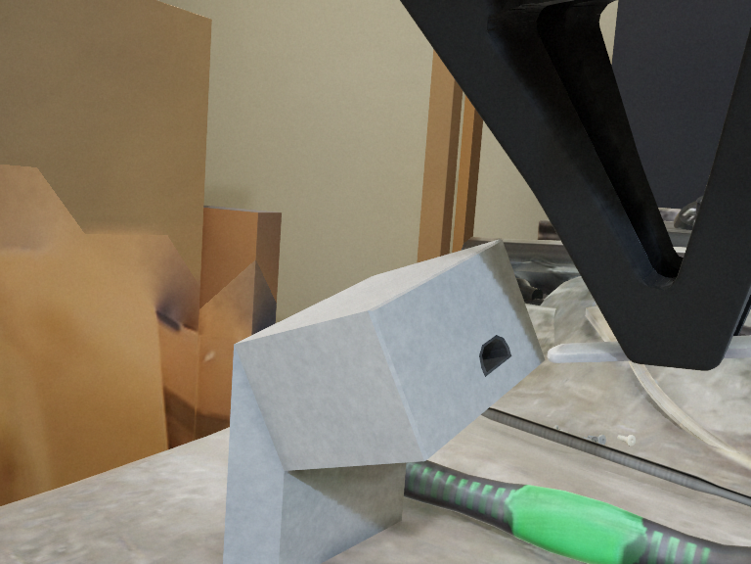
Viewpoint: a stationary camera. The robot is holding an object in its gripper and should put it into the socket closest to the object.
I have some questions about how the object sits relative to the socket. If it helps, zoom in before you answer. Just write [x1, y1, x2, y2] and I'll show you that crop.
[410, 240, 630, 460]
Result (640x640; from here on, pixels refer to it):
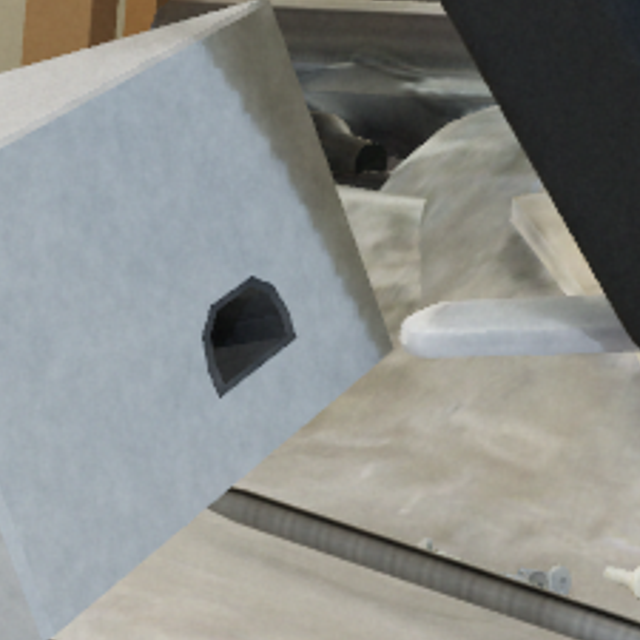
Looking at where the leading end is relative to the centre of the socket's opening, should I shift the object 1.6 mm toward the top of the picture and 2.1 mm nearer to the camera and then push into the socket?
Not yet. Swing the object's tail end 7 deg toward the top of the picture and 3 deg nearer to the camera, pivoting on its leading end. Then make that move, and push it straight in.
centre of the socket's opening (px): (245, 329)
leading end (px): (402, 326)
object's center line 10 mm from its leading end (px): (549, 321)
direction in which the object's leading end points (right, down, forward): [-0.76, 0.09, 0.64]
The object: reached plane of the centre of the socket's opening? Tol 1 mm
no
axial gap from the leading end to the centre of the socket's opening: 10.6 mm
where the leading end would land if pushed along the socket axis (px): (267, 348)
